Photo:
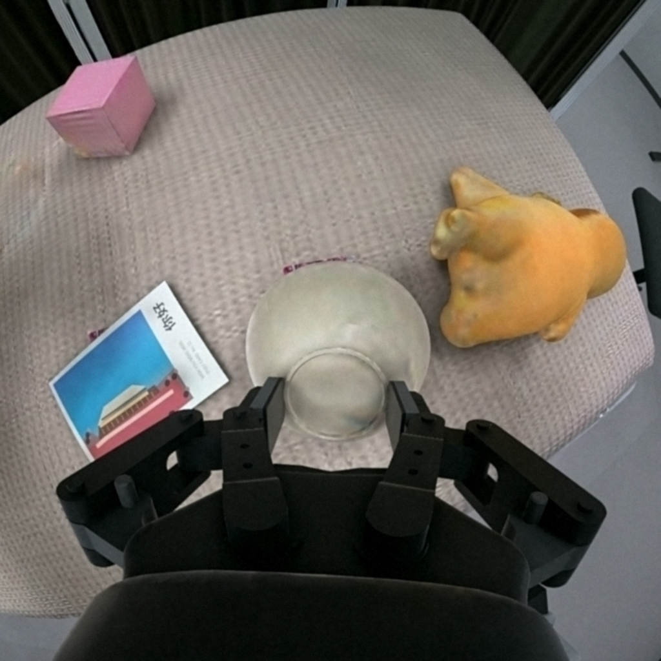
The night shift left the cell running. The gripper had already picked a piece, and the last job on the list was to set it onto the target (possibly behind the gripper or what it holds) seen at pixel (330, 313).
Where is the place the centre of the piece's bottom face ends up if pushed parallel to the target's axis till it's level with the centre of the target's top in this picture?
[330, 357]
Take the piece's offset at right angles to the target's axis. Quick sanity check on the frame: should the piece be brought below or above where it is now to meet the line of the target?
Above
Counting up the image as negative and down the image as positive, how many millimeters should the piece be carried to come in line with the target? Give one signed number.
-32.9 mm
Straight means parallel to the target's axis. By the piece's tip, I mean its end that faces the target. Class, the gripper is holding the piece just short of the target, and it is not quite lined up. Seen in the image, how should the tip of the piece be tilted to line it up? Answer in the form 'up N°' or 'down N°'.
down 25°
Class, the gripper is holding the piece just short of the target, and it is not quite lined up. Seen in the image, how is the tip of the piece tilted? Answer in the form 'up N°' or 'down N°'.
up 25°
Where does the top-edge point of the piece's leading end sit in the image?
[336, 257]
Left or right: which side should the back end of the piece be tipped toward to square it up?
Right
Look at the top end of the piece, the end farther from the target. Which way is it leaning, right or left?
Left
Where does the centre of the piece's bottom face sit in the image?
[337, 352]
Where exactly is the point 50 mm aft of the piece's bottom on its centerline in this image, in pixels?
[336, 388]
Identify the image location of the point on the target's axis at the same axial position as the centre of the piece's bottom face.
[338, 301]
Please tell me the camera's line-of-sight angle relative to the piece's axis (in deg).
20°
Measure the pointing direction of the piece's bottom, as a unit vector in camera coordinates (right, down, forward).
[0.04, -0.29, 0.96]
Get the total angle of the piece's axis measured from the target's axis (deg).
26°
